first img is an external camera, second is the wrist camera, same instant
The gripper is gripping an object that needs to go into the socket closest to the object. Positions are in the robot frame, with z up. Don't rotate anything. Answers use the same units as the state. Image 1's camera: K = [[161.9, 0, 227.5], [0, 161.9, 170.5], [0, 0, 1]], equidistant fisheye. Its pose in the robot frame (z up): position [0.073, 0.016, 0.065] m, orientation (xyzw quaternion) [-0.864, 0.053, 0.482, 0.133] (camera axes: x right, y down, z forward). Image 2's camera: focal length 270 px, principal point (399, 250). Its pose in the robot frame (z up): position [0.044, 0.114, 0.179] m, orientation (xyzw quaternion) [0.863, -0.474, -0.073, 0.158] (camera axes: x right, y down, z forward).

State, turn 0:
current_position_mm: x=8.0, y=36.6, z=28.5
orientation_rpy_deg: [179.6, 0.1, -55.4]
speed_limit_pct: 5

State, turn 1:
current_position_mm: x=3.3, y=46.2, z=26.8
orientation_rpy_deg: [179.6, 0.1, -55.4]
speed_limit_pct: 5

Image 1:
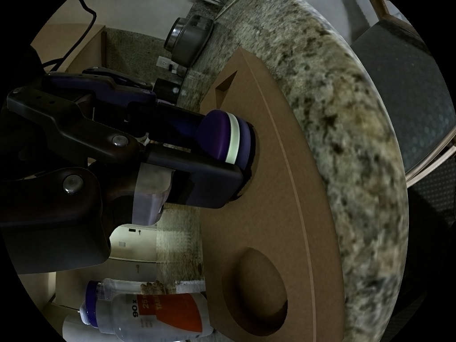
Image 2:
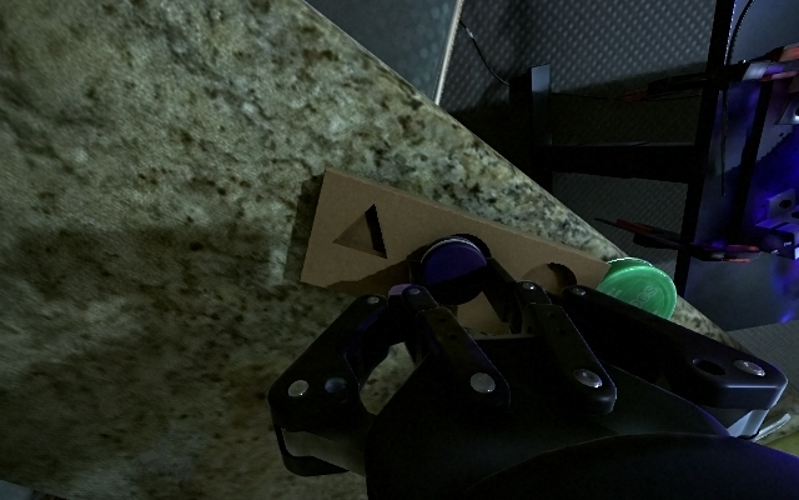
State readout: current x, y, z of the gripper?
x=3.3, y=46.2, z=26.8

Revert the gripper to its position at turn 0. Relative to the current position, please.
x=4.7, y=-9.6, z=1.7

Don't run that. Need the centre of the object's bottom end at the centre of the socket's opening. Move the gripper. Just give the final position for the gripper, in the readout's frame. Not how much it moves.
x=7.2, y=41.6, z=26.2
